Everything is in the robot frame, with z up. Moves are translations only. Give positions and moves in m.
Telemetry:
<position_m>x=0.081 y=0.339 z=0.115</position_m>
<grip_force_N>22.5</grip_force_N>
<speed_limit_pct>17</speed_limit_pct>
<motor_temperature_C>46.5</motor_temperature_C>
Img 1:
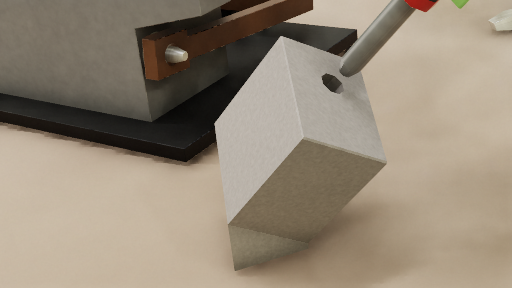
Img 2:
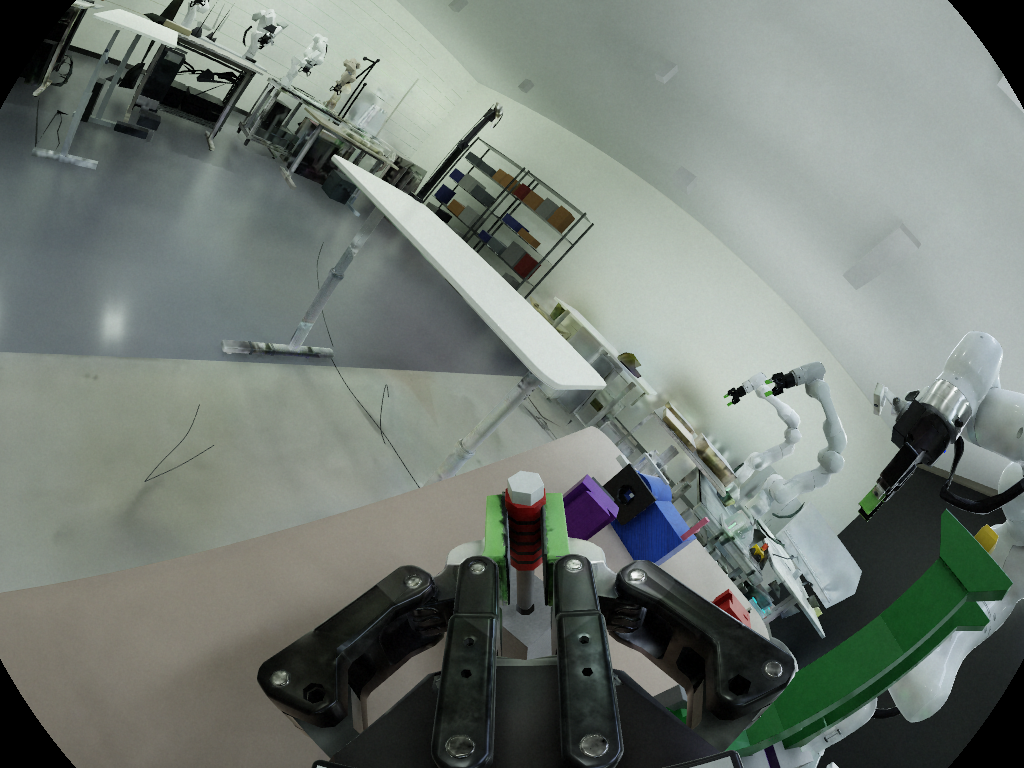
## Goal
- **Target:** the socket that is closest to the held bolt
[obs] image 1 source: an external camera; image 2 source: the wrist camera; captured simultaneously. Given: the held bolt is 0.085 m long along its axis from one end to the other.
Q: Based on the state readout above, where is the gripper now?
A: x=0.081 y=0.339 z=0.115
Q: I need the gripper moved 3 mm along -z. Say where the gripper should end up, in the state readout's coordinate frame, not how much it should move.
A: x=0.081 y=0.339 z=0.112
